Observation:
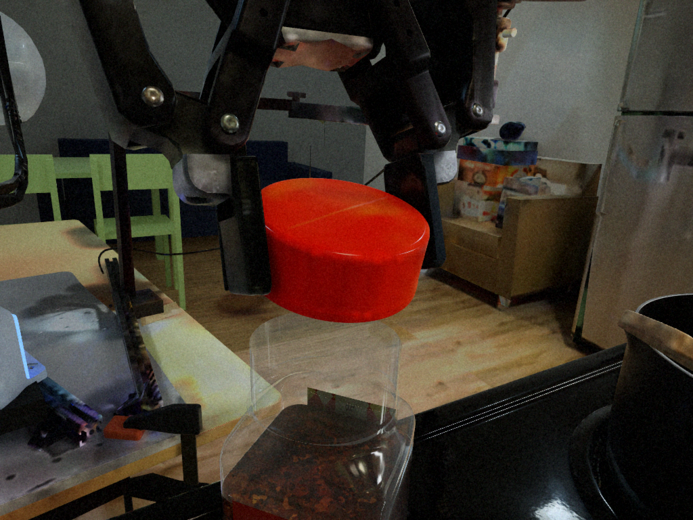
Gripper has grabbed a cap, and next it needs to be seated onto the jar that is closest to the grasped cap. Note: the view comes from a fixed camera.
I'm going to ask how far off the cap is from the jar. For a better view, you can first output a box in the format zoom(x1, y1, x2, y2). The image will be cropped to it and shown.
zoom(190, 200, 440, 450)
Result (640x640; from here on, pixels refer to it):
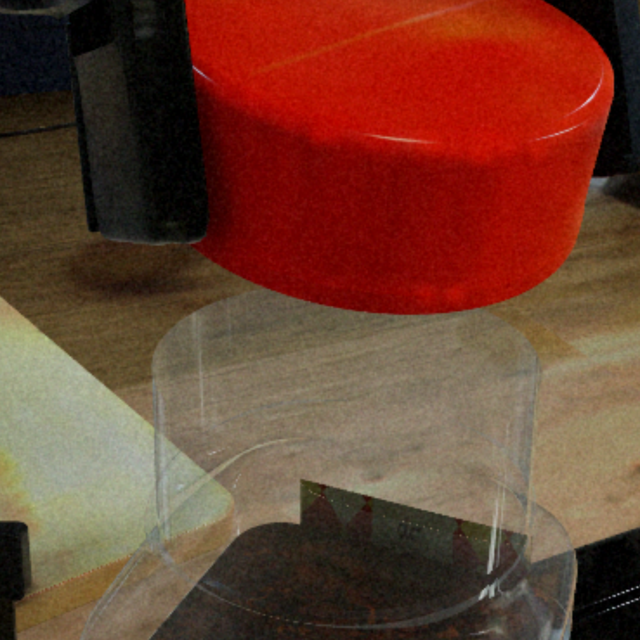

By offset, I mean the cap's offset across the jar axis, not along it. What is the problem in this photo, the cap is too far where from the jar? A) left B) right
B

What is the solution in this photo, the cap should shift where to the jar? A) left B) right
A

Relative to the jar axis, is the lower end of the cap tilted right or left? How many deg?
Left, 7°

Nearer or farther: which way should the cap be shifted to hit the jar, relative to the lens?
Nearer

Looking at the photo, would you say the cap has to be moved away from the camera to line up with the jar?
No

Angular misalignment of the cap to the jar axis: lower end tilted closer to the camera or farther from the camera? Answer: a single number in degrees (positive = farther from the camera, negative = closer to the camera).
13

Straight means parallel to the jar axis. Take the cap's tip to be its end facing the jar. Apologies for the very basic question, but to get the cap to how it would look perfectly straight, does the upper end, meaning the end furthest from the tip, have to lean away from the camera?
Yes

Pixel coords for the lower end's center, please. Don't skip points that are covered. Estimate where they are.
[366, 184]

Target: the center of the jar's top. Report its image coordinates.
[350, 356]

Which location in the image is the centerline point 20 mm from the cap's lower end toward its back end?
[390, 44]

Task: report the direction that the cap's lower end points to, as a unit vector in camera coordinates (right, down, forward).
[-0.16, 0.85, 0.50]

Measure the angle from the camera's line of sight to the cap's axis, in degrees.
58°

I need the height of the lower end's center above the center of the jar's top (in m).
0.0220 m

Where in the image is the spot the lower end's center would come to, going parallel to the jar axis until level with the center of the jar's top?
[360, 340]
